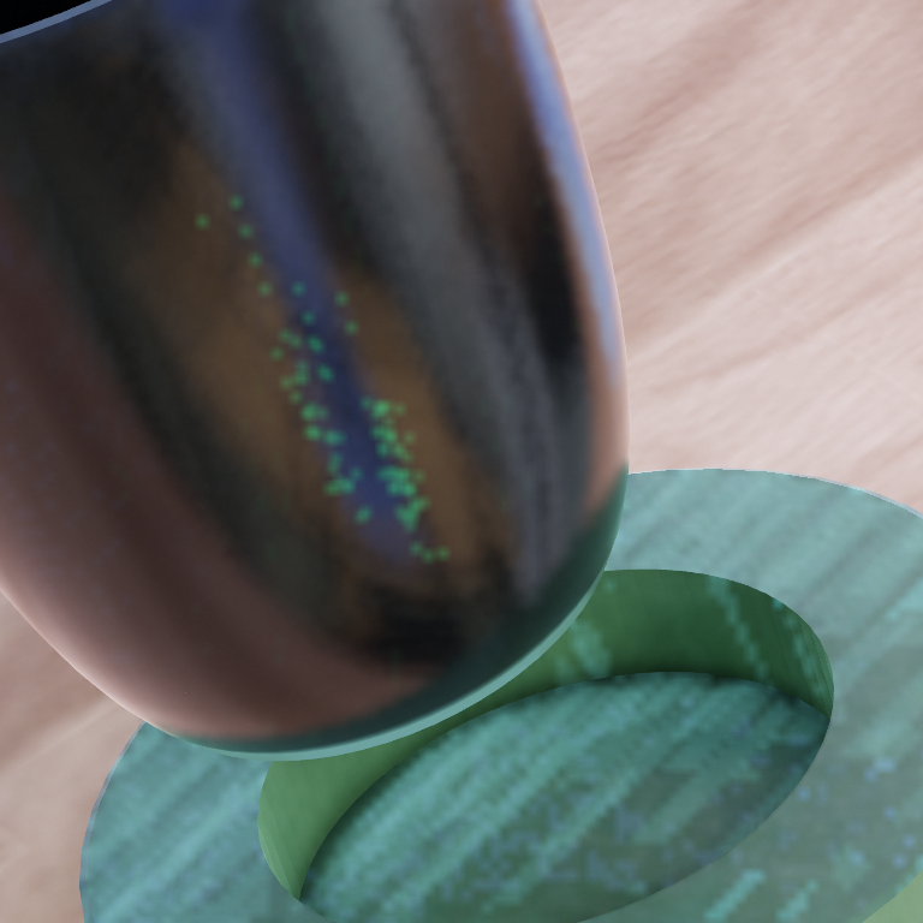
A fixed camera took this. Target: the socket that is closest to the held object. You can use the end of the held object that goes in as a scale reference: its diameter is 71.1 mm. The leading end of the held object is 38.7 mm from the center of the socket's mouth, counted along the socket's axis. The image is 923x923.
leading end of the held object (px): [377, 594]
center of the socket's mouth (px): [542, 746]
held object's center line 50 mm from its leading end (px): [215, 239]
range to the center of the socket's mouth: 56.6 cm
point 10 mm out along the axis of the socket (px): [520, 681]
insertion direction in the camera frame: [0.27, 0.82, 0.51]
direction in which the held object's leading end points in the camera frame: [0.34, 0.78, 0.53]
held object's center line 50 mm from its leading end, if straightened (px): [245, 222]
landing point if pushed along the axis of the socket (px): [470, 858]

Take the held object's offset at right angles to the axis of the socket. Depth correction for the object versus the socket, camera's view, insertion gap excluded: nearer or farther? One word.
farther

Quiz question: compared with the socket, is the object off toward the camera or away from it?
Toward it

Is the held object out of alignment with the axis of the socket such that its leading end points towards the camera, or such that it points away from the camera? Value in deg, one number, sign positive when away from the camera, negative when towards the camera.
2

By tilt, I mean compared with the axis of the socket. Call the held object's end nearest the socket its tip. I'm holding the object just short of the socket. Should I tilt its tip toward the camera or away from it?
Toward the camera.

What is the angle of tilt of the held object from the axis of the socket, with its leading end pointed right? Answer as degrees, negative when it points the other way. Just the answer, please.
4

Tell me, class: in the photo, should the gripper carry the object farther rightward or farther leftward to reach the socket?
It should carry it farther rightward.

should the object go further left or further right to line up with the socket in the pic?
further right
